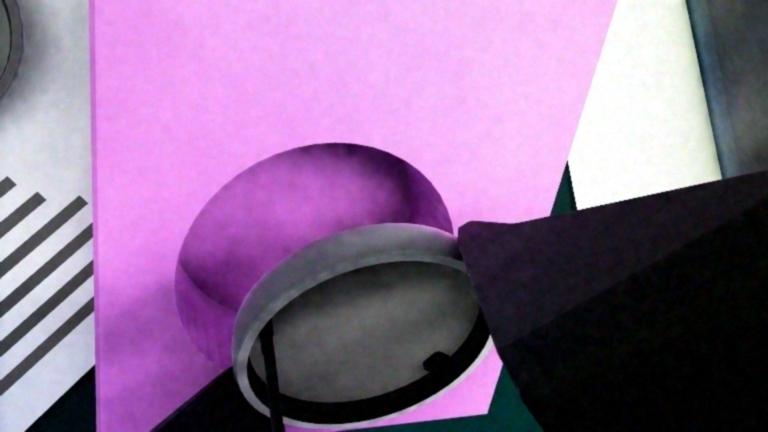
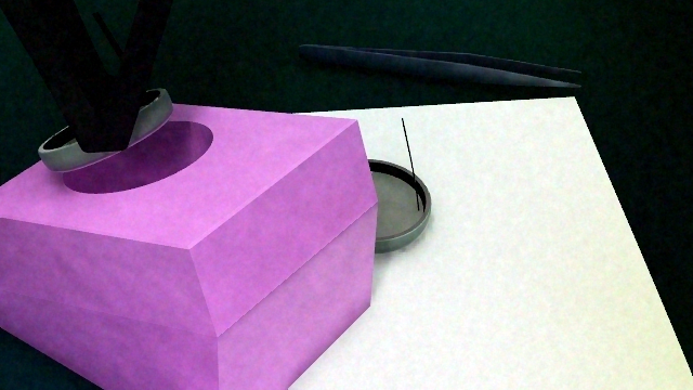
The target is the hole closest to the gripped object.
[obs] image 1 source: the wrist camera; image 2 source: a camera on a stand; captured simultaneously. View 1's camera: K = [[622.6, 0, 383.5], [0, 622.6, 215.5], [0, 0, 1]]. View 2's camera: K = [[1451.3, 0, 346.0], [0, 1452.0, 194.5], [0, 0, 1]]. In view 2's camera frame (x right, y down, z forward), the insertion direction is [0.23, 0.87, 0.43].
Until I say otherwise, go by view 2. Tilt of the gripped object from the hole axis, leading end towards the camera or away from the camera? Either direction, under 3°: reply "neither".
Towards
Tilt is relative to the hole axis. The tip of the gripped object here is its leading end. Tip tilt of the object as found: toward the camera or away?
As found, the tip is tilted 11° toward the camera.
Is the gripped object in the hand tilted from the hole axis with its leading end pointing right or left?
Right
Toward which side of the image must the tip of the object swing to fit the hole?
Left
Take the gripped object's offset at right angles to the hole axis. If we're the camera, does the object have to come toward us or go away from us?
away from us
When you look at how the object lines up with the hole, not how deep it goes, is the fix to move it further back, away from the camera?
Yes
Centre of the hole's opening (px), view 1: [324, 277]
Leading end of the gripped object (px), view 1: [362, 312]
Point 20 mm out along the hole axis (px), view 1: [353, 341]
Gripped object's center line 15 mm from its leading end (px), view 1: [384, 380]
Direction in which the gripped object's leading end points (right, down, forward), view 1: [-0.26, -0.64, 0.72]
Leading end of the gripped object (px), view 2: [113, 143]
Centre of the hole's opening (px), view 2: [137, 155]
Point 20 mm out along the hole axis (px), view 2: [120, 103]
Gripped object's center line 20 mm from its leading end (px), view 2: [87, 90]
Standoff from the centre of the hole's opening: 7.7 mm
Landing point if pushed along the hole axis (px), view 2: [120, 163]
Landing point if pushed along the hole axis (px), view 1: [351, 290]
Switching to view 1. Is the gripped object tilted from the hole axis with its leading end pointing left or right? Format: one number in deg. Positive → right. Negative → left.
7
